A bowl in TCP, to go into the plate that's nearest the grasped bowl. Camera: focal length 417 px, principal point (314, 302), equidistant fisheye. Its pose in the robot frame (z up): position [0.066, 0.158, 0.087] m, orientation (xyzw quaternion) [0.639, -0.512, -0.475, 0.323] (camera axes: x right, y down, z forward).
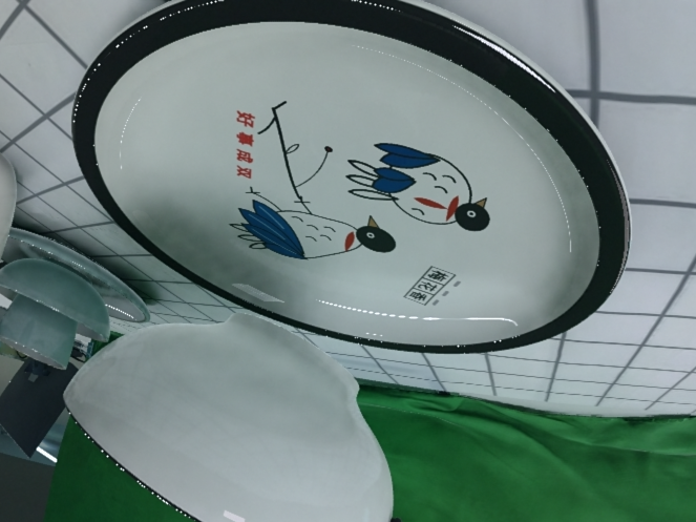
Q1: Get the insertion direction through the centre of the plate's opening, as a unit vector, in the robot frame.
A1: [0.00, 0.00, -1.00]
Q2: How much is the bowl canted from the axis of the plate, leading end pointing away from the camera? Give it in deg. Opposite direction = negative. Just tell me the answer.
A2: 1
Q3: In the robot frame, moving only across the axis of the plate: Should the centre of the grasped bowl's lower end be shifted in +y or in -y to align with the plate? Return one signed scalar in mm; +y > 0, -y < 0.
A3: -2
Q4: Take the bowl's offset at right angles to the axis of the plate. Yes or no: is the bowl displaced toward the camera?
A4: No
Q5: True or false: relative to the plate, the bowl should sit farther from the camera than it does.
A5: False
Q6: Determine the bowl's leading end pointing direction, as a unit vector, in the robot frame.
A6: [-0.04, -0.22, -0.97]
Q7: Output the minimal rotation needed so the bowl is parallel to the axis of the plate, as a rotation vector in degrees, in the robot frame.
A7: [13, -2, 0]
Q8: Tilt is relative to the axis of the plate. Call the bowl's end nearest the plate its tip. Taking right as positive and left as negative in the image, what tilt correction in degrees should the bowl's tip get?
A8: -13°
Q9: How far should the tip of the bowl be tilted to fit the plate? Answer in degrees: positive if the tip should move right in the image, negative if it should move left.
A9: -13°
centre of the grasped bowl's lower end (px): (294, 354)
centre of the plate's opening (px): (326, 258)
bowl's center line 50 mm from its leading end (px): (218, 480)
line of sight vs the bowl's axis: 77°
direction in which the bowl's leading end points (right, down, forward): [0.48, -0.80, 0.35]
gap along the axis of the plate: 32 mm
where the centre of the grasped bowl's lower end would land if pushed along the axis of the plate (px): (319, 272)
